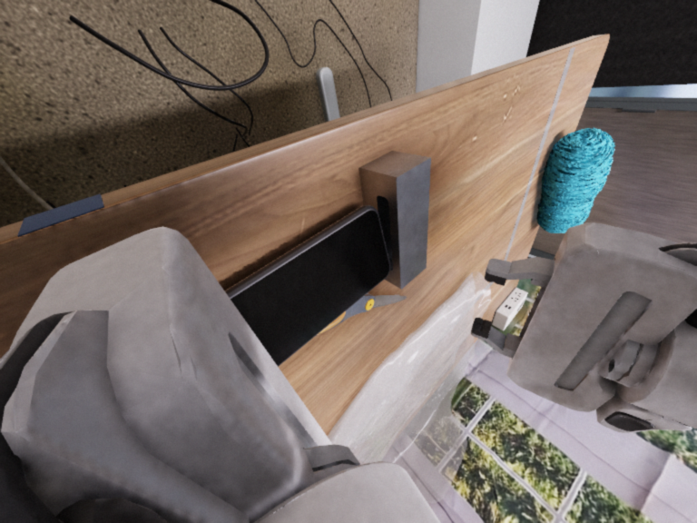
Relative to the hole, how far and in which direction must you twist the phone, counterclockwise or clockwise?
Twist it 9° clockwise.

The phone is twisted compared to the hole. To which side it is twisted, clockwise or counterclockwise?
Counterclockwise

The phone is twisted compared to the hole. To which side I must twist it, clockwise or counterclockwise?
Clockwise

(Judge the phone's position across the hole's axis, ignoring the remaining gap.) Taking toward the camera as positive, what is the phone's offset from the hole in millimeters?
-3 mm

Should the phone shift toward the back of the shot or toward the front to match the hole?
Toward the front

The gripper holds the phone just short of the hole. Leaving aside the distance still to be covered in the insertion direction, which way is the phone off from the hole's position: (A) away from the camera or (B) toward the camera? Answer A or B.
A
